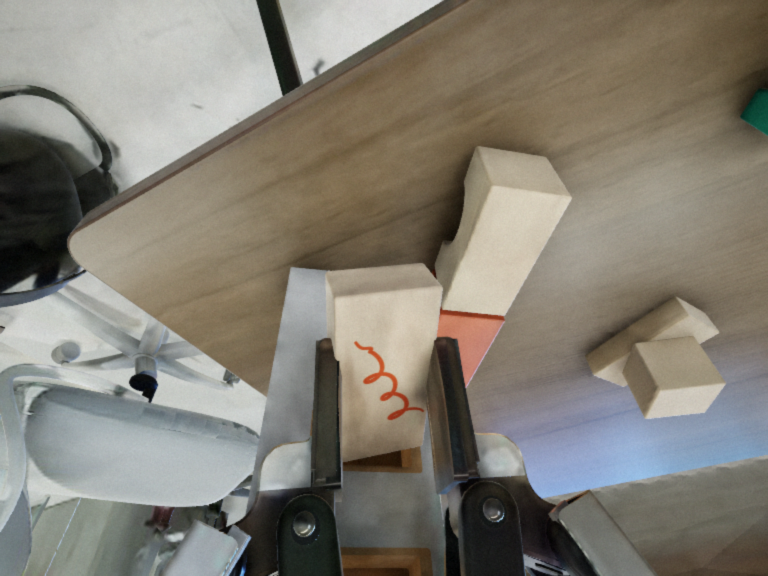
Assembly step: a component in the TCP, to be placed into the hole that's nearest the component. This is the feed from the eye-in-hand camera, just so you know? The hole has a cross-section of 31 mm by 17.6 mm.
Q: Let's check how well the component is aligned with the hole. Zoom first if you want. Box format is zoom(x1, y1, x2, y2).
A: zoom(190, 210, 480, 500)
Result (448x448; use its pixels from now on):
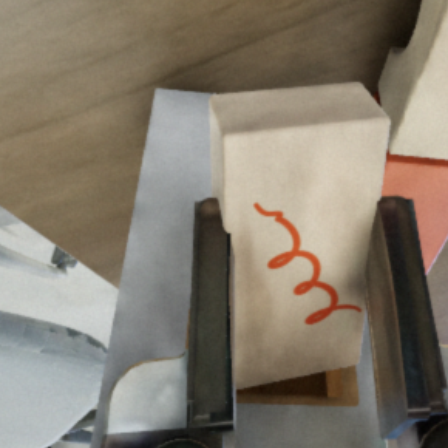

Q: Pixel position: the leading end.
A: [287, 350]

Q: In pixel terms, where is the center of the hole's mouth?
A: [271, 354]

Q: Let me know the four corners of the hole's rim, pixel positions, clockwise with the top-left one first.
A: [203, 314], [337, 321], [343, 397], [197, 392]

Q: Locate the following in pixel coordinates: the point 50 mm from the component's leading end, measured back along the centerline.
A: [295, 156]

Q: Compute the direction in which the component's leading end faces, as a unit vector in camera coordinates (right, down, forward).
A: [-0.04, 0.87, 0.49]

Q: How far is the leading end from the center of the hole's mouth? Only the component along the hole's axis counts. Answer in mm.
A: 4 mm

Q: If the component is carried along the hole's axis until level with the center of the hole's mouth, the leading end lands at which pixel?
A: [284, 358]

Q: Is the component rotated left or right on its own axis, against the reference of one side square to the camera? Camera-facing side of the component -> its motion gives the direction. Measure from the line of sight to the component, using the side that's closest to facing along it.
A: right

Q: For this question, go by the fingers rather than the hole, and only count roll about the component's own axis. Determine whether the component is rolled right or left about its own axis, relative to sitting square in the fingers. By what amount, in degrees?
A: right, 11 degrees

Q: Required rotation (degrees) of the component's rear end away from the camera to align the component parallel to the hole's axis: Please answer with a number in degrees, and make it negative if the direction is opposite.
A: -13

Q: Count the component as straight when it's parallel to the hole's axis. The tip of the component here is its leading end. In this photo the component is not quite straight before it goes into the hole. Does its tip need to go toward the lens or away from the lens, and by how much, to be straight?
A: Away from the lens, 13°

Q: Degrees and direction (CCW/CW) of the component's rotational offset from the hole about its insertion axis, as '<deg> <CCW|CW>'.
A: 12 CCW

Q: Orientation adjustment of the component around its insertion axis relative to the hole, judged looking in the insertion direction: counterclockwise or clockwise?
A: clockwise

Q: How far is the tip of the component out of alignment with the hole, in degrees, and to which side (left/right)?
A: 11 degrees, right

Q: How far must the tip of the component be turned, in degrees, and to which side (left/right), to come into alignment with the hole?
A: 11 degrees, left
